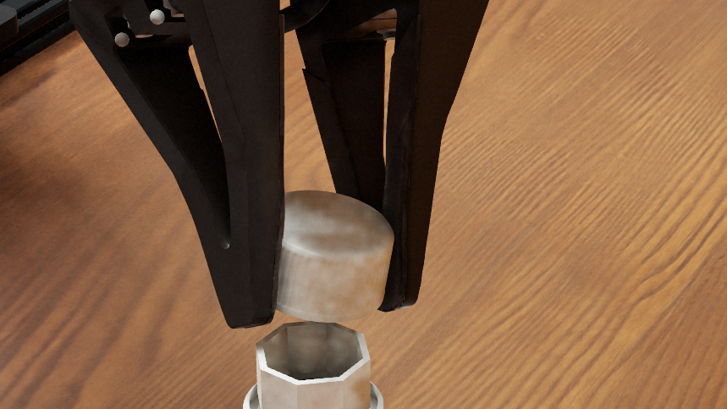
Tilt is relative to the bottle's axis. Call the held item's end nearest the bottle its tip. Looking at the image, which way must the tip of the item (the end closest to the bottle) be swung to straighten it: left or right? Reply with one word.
right

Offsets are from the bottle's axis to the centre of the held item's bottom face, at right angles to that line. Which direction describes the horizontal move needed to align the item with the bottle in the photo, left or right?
Left

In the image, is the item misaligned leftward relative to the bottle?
No

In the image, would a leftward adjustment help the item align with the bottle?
Yes

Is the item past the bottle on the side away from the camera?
Yes
